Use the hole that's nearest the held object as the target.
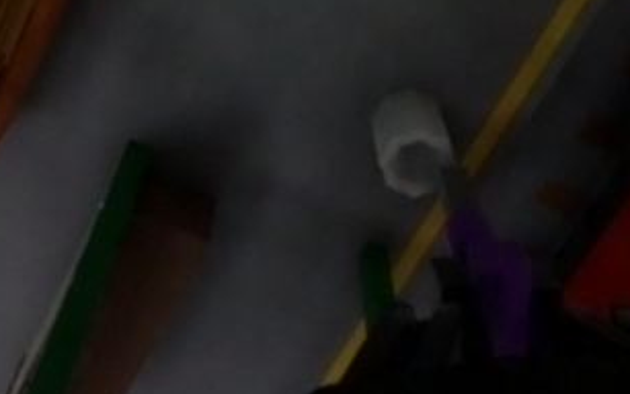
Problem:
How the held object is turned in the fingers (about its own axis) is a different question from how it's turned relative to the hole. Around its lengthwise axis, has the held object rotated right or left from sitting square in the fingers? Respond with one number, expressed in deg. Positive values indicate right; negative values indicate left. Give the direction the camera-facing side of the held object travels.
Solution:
-1
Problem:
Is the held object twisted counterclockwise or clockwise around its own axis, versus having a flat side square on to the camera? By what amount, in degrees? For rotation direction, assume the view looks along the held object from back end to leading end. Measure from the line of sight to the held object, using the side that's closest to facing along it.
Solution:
17° clockwise
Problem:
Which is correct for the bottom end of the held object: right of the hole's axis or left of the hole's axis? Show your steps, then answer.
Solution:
Leading end at [450, 173], hole at [418, 163]
Gap along the axis ≈ 1.8 mm
Pushed straight in, it lands at [449, 169]
Its miss has a component of 28.5 px right
Scale that way ≈ 3.34 px/mm
Offset = 28.5 / 3.34 = 8.5 mm
=> right
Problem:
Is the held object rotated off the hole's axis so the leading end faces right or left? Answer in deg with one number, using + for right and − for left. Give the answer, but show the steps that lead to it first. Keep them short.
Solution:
Leading end at [450, 173]
50 mm back along its center line: [490, 303]
If it were straight, that would be at [491, 303]
The difference has a component of 1.1 px left
At about 4.32 px/mm, that's 1.1 / 4.32 = 0.3 mm
Its back end leans asin(0.3 / 50) = 0° that way
=> 0
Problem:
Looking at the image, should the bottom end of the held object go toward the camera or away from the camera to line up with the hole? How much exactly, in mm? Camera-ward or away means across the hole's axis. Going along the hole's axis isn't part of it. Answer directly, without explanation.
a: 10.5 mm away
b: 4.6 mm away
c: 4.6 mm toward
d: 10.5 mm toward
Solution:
c
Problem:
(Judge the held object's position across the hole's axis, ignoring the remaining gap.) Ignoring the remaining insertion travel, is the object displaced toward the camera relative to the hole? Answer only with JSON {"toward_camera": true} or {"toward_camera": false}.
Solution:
{"toward_camera": false}
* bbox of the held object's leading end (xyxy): [438, 163, 462, 183]
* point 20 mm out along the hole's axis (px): [429, 207]
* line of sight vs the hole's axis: 35°
